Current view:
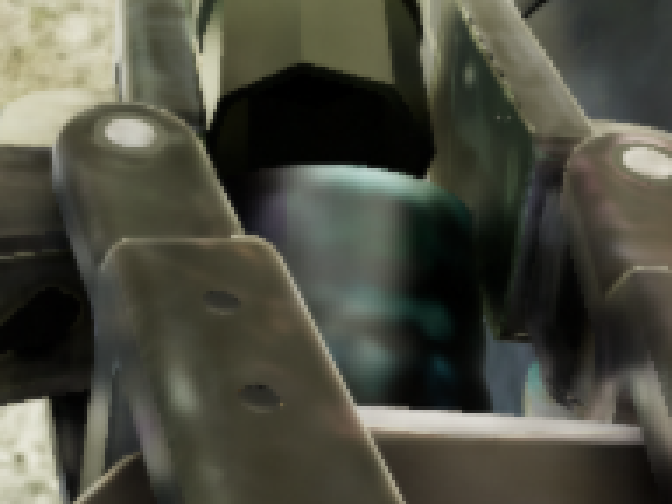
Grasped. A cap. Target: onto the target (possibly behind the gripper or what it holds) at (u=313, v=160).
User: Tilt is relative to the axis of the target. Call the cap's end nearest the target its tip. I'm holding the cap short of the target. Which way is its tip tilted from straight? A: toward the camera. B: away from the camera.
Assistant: A
